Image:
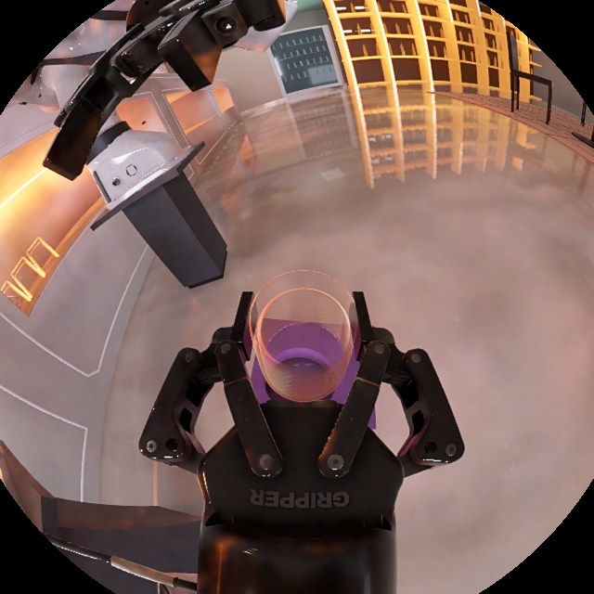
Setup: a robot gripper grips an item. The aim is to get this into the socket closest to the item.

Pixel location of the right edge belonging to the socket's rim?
(336, 381)
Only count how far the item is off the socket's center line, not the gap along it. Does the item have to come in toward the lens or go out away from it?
out
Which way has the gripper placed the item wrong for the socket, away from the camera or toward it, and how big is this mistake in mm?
Toward the camera, 3.5 mm.
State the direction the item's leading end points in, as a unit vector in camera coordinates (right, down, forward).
[0.03, 0.51, 0.86]
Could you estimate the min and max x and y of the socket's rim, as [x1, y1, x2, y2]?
[263, 348, 336, 413]
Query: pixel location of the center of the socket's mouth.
(300, 378)
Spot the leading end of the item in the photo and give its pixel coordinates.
(303, 359)
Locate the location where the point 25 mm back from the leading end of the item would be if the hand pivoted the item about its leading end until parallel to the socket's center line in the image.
(305, 344)
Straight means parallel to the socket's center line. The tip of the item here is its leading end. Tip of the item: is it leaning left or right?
Right.
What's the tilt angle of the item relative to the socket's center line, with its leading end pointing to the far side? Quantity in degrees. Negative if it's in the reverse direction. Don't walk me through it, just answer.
13
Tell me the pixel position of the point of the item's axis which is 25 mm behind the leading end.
(303, 351)
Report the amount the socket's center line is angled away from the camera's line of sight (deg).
24
